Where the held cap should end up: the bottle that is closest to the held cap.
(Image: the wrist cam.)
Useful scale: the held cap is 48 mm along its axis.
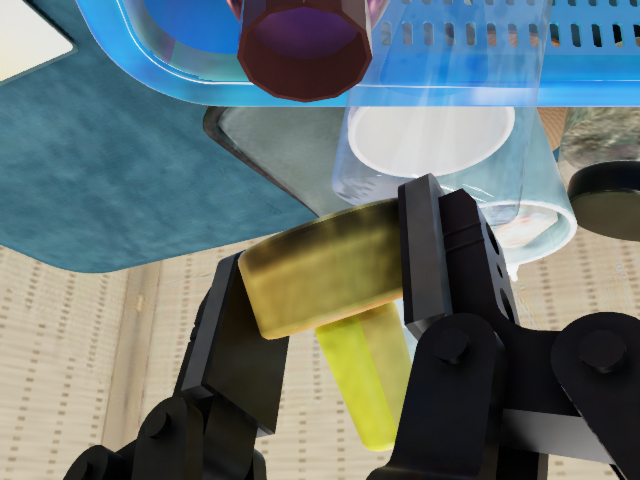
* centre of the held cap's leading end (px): [324, 227]
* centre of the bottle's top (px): [304, 58]
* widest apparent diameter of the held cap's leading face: 186 px
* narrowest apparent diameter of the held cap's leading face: 22 px
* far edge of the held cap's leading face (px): [314, 240]
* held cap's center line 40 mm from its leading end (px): [384, 403]
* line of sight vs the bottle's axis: 45.6 degrees
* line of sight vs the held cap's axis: 83.4 degrees
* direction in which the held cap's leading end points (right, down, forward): [-0.32, -0.94, 0.10]
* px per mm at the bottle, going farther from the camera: 2.8
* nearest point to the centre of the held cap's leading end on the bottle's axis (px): [303, 227]
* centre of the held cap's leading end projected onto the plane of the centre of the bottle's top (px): [321, 58]
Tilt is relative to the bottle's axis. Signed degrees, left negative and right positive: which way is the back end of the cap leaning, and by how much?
+18.4°
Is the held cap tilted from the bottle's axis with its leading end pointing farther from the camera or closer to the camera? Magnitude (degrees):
closer, 20.1 degrees
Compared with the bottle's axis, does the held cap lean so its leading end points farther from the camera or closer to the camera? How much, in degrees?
closer, 20.1 degrees
